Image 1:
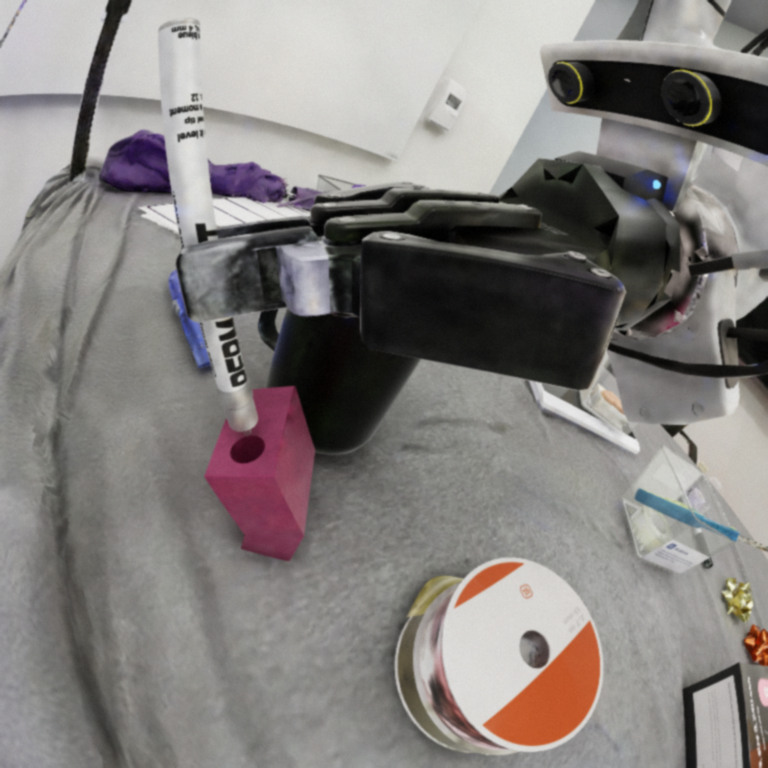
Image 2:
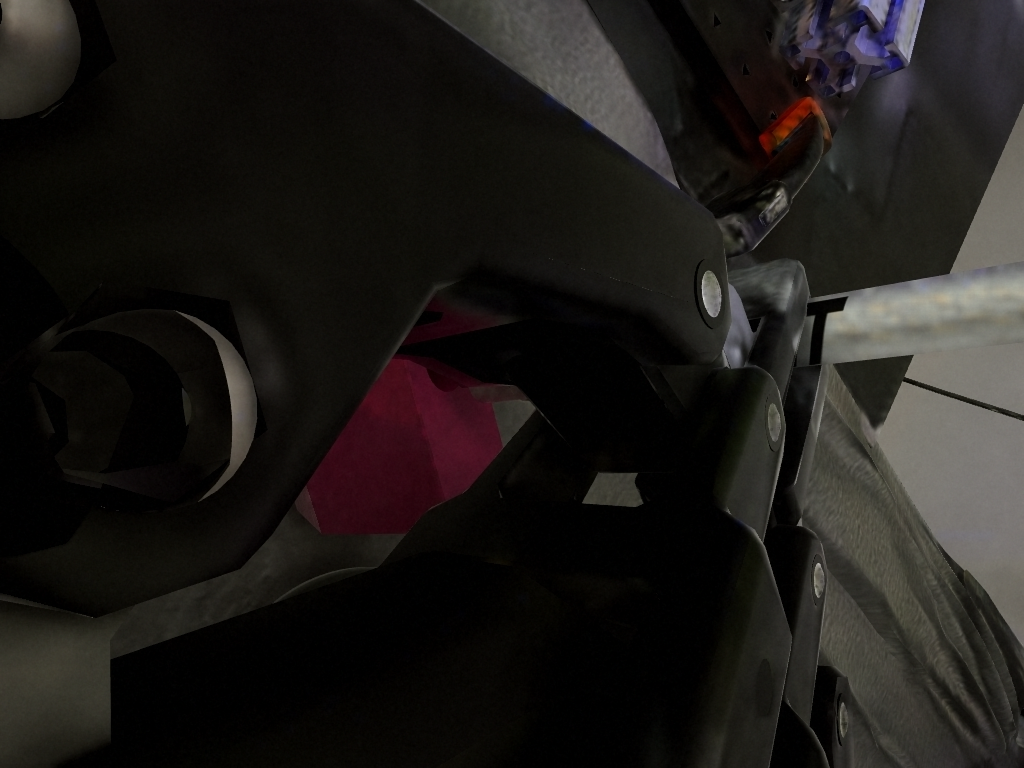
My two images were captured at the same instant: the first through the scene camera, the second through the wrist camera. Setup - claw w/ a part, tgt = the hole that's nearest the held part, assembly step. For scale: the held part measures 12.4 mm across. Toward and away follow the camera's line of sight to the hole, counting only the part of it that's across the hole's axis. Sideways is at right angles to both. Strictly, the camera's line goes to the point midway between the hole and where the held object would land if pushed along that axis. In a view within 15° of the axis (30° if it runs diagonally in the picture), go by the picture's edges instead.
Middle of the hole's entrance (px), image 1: (247, 449)
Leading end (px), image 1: (248, 435)
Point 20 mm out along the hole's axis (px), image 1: (229, 410)
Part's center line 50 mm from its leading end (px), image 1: (215, 320)
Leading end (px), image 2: (458, 381)
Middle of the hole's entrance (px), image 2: (444, 361)
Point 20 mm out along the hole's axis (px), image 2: (516, 348)
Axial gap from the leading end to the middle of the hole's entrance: 2.3 mm
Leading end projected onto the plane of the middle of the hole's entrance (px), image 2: (450, 383)
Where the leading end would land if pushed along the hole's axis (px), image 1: (249, 439)

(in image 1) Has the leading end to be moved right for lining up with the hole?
No

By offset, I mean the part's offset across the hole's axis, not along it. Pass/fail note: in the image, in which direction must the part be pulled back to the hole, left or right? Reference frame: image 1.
Left

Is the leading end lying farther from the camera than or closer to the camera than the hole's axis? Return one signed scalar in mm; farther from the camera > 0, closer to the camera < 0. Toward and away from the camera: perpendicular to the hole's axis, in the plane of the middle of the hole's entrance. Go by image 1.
4.6

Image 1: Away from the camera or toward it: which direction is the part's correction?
Toward the camera.

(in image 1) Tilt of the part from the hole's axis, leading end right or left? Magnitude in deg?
Left, 5°

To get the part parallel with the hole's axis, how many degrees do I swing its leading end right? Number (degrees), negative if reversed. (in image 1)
5
